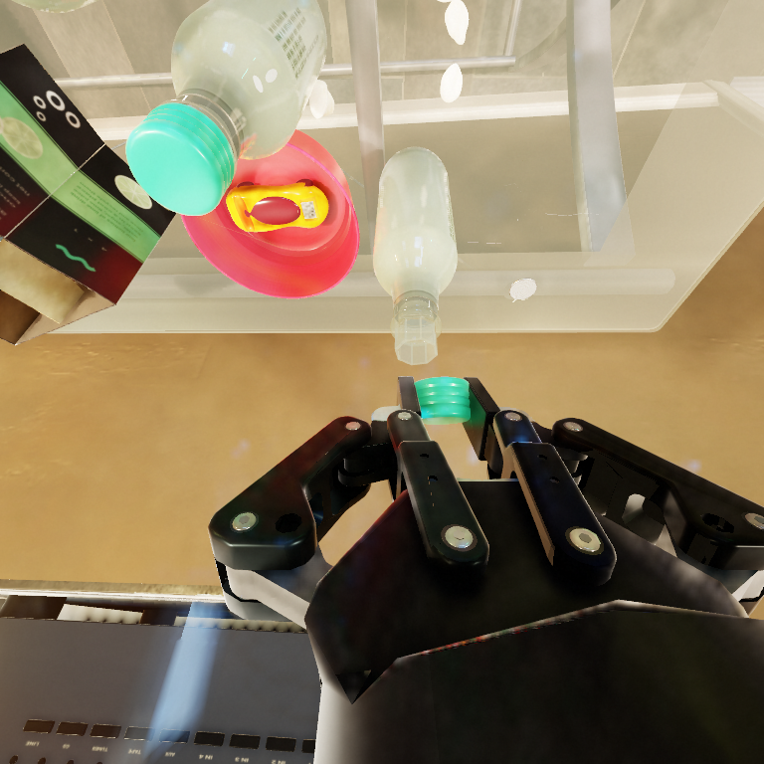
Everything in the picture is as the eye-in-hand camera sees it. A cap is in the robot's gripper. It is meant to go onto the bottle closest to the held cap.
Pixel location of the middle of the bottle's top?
x=416, y=352
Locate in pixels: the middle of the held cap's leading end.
x=439, y=383
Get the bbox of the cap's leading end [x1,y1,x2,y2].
[411, 376, 469, 390]
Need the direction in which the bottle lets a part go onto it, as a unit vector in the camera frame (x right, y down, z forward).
[0.04, -0.82, 0.57]
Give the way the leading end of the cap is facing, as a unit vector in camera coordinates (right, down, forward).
[-0.01, -0.97, 0.26]
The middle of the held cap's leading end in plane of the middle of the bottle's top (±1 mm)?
no
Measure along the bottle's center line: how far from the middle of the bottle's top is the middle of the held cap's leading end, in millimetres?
15.3 mm
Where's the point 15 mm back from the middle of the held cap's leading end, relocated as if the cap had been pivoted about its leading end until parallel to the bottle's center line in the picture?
x=441, y=412
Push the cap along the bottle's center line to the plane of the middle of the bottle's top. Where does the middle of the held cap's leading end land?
x=438, y=357
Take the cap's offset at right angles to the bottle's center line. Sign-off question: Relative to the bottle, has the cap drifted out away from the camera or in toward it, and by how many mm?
Out away from the camera, 4.9 mm
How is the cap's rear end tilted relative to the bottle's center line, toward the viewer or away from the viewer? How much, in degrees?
away, 20.4°
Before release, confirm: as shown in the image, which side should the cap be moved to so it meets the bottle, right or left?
Left
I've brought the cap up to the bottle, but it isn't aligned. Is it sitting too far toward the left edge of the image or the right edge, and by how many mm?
The right edge, 10.1 mm
